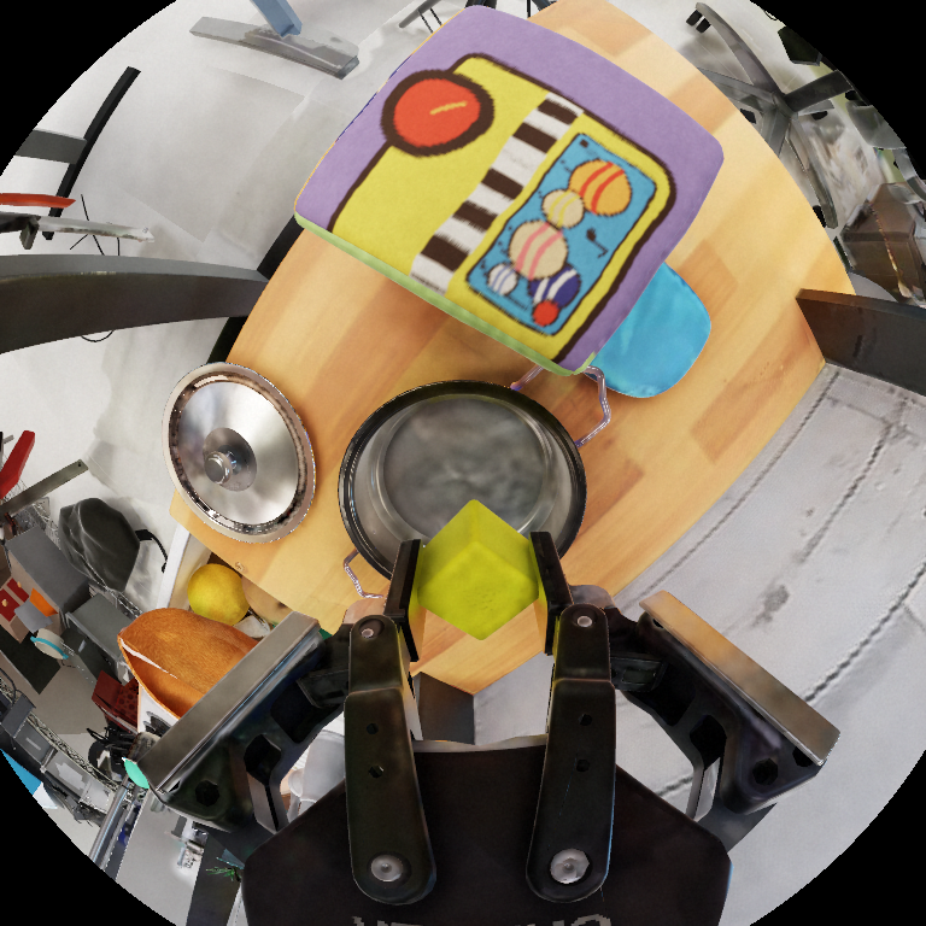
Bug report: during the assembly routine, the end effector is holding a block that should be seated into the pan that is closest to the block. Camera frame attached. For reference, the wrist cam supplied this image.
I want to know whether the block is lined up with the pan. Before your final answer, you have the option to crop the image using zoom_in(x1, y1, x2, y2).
zoom_in(230, 230, 660, 660)
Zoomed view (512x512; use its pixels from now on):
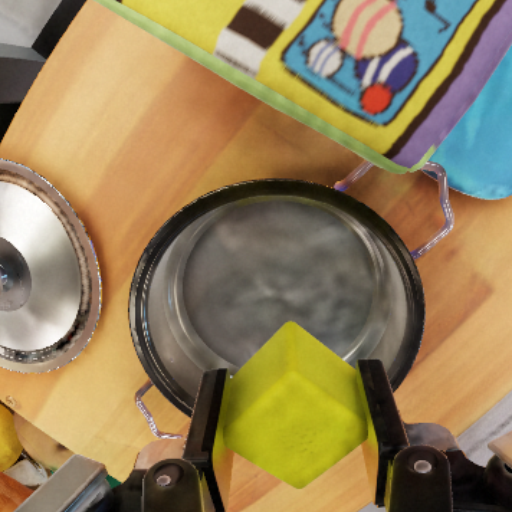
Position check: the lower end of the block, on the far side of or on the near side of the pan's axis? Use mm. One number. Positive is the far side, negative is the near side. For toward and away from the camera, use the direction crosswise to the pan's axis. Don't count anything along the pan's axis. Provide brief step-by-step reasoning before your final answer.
Leading end at (294, 376), pan at (276, 331)
Gap along the axis ≈ 17.0 mm
Pushed straight in, it lands at (292, 347)
Its miss has a component of 15.9 px to the far side
Scale that way ≈ 2.6 px/mm
Offset = 15.9 / 2.6 = 6.1 mm
Final answer: +6.1
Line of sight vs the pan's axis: 29°
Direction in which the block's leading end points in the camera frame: [0.01, -0.36, 0.93]
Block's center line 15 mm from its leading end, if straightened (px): (295, 407)
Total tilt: 1°
